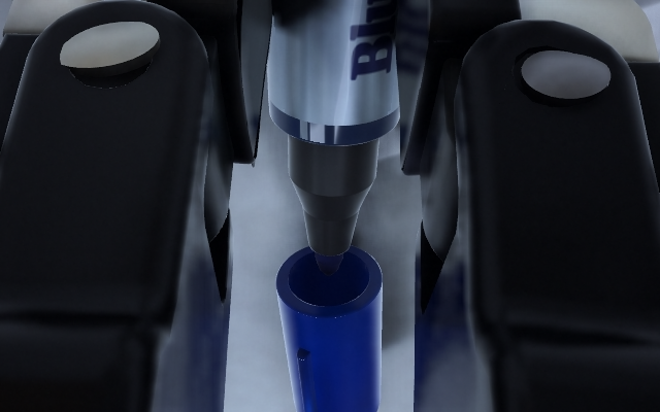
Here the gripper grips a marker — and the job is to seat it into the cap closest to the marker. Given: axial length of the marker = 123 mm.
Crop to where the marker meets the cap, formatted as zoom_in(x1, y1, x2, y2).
zoom_in(230, 150, 450, 370)
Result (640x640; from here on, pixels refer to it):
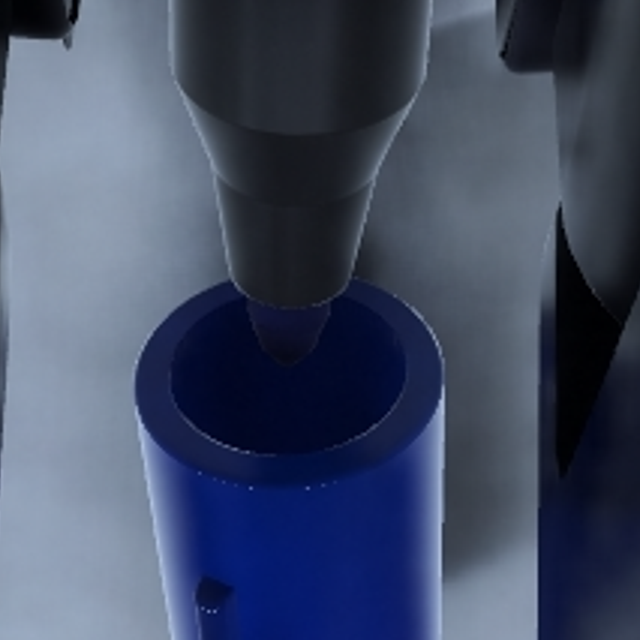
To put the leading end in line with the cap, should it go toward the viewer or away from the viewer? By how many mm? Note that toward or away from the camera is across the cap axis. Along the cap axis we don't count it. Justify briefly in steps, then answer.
Leading end at [286, 359], cap at [287, 368]
Gap along the axis ≈ 0.1 mm
Pushed straight in, it lands at [286, 360]
Its miss has a component of 7.4 px away from the viewer
Scale that way ≈ 12.16 px/mm
Offset = 7.4 / 12.16 = 0.6 mm
Final answer: toward, 0.6 mm
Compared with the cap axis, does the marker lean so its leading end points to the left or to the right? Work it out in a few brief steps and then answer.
Leading end at [286, 359]
20 mm back along its center line: [298, 74]
If it were straight, that would be at [266, 75]
The difference has a component of 31.1 px to the right
At about 19.58 px/mm, that's 31.1 / 19.58 = 1.6 mm
Its tail end leans asin(1.6 / 20) = 5° that way, so its leading end points to the left
Final answer: left
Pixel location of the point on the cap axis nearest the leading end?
[287, 366]
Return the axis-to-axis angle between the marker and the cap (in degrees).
5°
